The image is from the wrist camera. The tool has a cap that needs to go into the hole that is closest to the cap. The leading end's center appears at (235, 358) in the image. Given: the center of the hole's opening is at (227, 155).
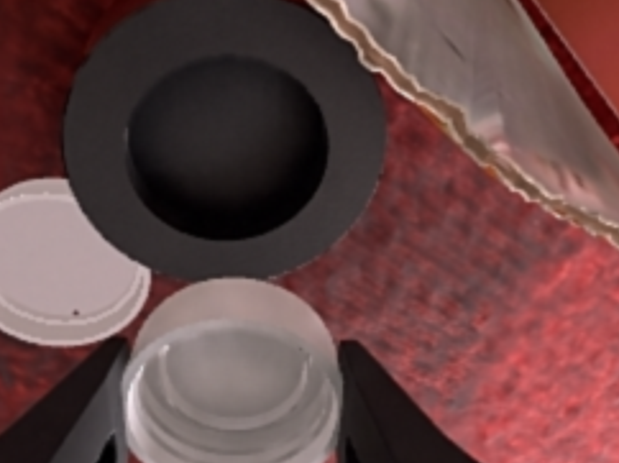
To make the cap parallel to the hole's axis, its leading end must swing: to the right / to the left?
Left
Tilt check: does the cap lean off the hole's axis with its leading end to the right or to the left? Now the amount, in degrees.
4° right
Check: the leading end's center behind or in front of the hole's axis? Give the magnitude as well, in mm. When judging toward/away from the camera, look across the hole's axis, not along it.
22.3 mm behind
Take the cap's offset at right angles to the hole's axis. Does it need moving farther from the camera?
No.
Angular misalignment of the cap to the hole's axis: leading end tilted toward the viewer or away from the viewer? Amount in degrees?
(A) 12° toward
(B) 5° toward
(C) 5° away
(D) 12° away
C
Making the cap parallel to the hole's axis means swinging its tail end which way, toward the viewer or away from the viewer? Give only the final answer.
Away
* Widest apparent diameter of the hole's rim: 205 px
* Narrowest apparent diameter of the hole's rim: 185 px
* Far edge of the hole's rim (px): (234, 240)
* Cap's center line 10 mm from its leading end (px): (233, 398)
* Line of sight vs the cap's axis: 37°
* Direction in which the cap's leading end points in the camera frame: [-0.01, -0.46, 0.89]
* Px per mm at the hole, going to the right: 5.3
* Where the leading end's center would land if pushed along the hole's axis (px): (227, 254)
